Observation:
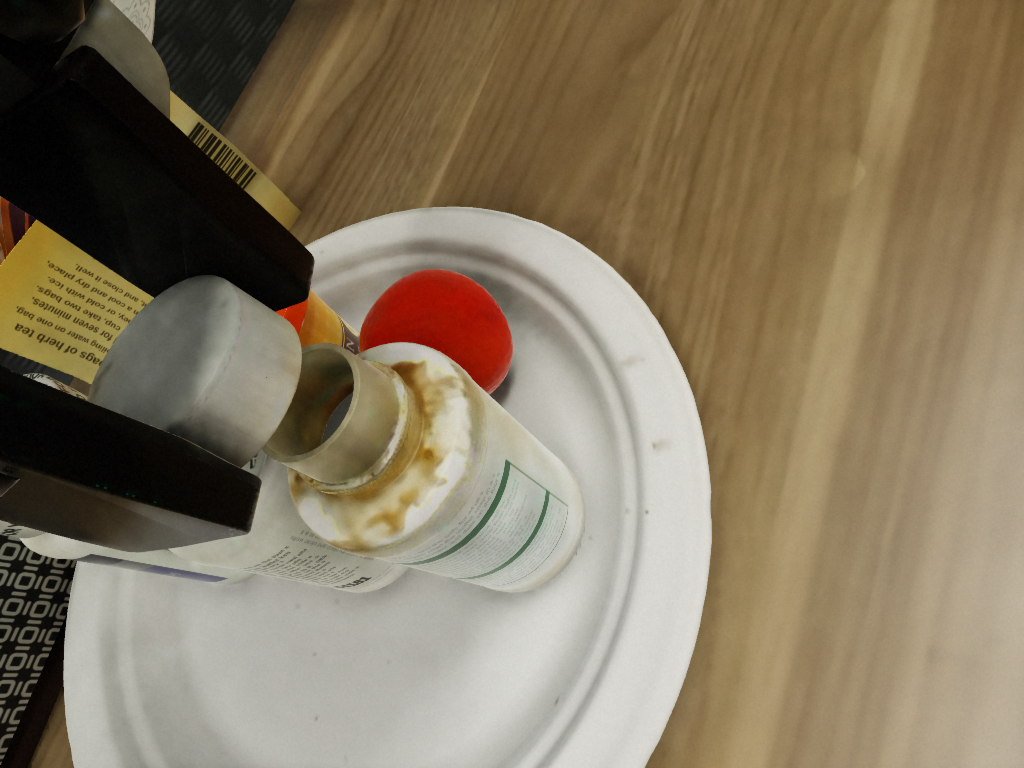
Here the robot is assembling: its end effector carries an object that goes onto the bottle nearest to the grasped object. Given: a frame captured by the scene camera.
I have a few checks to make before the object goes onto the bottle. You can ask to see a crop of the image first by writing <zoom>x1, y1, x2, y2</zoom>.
<zoom>30, 210, 450, 630</zoom>
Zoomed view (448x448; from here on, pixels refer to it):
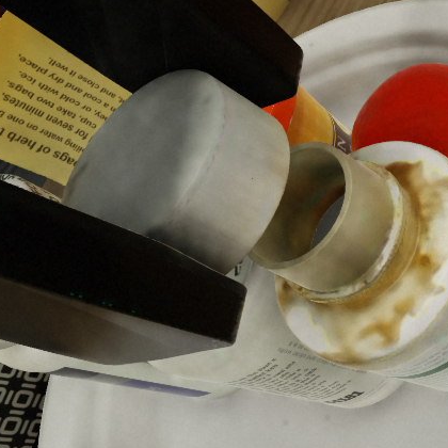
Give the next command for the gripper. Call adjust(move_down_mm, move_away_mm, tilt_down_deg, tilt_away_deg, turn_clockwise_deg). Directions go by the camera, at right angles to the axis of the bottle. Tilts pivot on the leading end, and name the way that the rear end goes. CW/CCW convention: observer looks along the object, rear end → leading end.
adjust(-5.0, 3.1, 2, -5, 0)
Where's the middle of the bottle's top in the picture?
(292, 202)
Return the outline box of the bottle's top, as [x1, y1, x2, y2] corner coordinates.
[237, 141, 350, 269]
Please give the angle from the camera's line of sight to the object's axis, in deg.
58°
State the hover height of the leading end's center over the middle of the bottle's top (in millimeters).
14.9 mm
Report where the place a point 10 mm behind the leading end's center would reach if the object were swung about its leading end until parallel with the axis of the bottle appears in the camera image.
(146, 168)
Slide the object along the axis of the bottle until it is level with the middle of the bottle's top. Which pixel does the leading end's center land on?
(288, 237)
